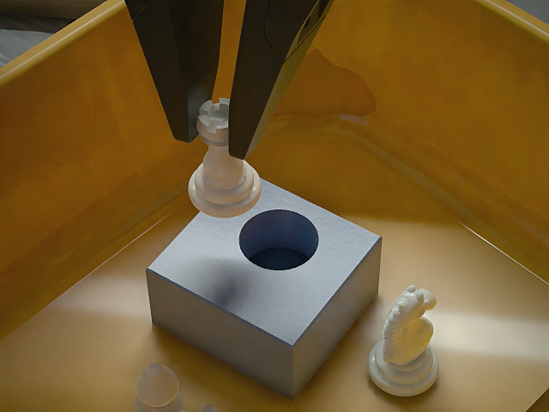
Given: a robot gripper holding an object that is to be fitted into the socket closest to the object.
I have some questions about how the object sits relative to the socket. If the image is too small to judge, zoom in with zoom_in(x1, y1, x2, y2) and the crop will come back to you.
zoom_in(100, 0, 430, 330)
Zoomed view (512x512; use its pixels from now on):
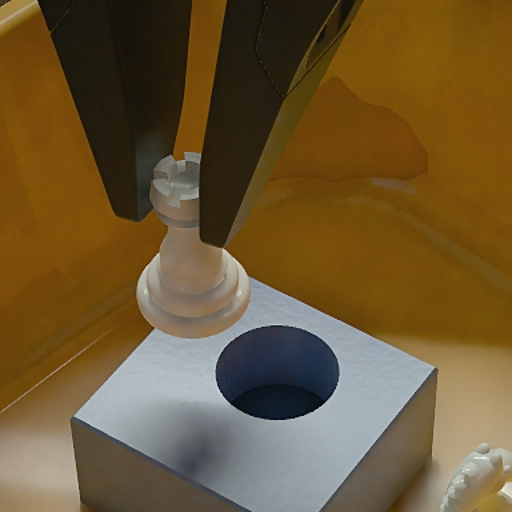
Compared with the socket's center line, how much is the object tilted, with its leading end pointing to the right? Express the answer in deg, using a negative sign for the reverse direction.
0
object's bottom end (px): (194, 299)
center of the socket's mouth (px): (277, 371)
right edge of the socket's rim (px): (339, 369)
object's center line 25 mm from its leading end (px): (186, 190)
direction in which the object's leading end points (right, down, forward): [0.02, 0.66, 0.75]
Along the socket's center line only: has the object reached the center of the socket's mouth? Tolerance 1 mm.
no
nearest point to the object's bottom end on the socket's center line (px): (276, 297)
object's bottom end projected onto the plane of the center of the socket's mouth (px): (198, 373)
